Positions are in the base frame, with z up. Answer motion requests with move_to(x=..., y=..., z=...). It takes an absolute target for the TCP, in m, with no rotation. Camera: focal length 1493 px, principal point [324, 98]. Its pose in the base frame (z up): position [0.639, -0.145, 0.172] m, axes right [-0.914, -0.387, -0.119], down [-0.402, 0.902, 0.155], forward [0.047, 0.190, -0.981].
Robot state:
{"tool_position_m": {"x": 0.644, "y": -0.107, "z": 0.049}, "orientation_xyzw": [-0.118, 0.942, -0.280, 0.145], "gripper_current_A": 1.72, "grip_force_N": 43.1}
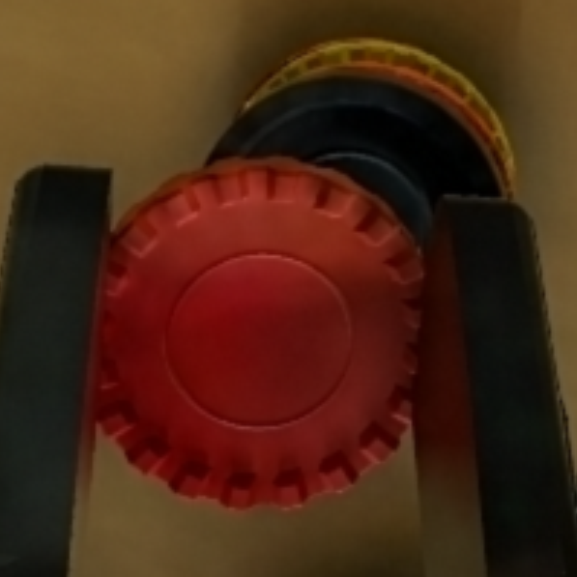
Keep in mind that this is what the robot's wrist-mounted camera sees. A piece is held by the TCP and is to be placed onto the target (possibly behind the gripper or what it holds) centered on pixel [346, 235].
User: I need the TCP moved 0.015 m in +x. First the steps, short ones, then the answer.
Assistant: Now at {"x": 0.644, "y": -0.107, "z": 0.049}
Move by {"x": 0.015, "y": 0.000, "z": 0.000}
x: 0.644 + 0.015 = 0.659
y: -0.107 + 0.000 = -0.107
z: 0.049 + 0.000 = 0.049
Answer: move_to(x=0.659, y=-0.107, z=0.049)
